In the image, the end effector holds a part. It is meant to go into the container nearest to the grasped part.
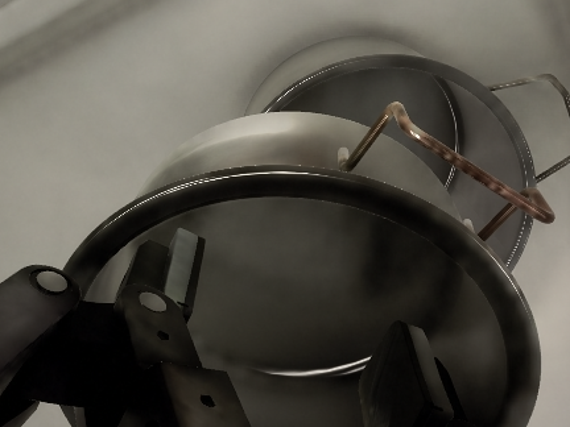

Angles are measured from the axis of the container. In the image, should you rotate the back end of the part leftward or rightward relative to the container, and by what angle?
Rightward, 9°

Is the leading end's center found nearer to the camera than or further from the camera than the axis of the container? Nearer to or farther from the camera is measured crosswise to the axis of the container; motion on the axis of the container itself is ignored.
nearer

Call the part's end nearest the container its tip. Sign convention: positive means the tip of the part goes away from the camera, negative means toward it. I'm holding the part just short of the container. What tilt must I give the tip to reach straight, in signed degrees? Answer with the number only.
9

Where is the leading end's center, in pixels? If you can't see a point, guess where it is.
(292, 257)

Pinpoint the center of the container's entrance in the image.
(379, 211)

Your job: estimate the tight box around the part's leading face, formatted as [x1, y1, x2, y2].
[134, 110, 457, 375]

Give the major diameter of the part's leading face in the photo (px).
324

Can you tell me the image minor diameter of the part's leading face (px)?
263

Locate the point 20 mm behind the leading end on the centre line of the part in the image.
(289, 306)

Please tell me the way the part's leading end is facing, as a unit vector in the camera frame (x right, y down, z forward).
[0.11, -0.50, 0.86]

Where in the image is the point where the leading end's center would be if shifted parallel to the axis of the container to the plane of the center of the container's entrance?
(284, 203)

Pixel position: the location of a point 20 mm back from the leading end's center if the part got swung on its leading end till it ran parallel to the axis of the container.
(297, 292)

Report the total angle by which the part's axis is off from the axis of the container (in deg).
13
